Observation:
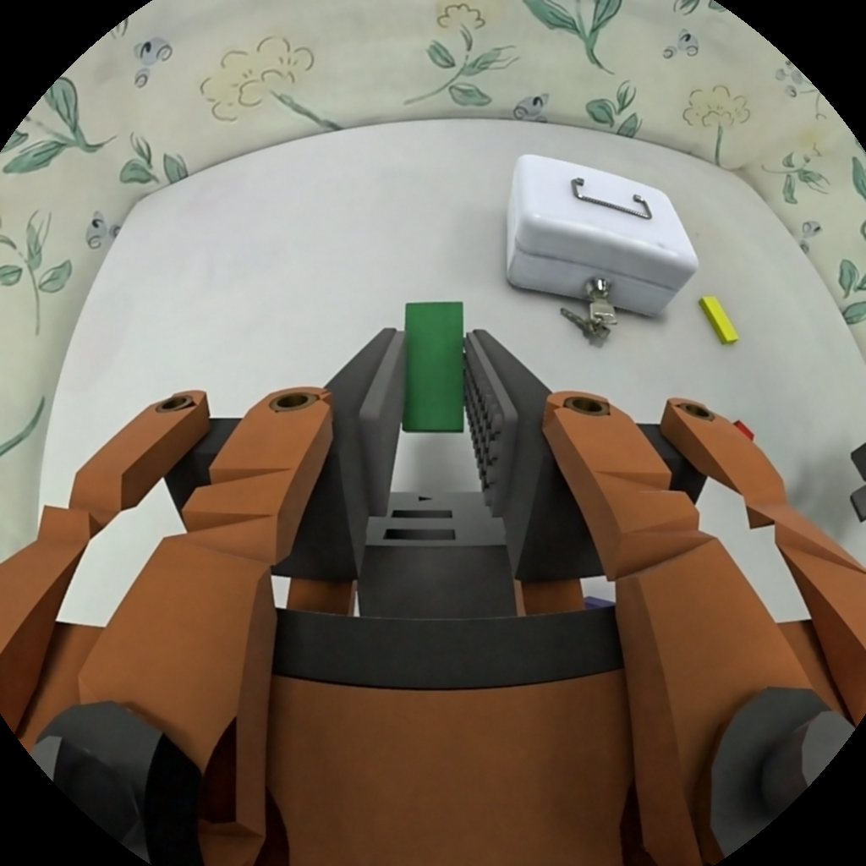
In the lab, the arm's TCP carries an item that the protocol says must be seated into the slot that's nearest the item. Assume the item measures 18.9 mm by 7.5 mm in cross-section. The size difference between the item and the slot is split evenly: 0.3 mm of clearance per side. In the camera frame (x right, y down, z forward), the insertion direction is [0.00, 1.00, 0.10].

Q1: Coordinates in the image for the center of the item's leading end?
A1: (433, 432)
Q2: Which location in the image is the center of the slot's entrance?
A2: (421, 514)
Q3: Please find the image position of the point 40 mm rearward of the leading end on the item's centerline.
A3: (434, 312)
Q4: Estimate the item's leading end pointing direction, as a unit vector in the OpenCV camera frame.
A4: [-0.01, 1.00, -0.10]
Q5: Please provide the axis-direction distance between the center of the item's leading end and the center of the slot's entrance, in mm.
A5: 26.6 mm
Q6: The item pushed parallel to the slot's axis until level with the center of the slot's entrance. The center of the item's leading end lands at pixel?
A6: (433, 514)
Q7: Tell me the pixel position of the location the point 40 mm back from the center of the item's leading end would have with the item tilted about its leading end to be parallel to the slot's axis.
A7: (433, 304)
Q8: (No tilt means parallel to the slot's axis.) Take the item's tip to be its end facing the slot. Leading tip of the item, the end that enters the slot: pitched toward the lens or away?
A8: Toward the lens
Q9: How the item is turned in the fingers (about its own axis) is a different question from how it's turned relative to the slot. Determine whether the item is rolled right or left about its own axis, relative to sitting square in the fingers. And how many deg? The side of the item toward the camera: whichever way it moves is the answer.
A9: left, 6°
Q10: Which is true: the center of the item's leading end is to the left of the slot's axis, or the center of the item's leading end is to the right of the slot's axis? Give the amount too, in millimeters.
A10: right, 3.8 mm
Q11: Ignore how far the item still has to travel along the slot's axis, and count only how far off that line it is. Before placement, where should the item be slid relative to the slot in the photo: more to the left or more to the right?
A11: It should be slid more to the left.
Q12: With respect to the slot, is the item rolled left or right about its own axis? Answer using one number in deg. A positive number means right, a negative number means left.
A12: -5
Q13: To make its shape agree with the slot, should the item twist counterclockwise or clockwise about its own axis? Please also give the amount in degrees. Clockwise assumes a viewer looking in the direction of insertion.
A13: counterclockwise, 5°
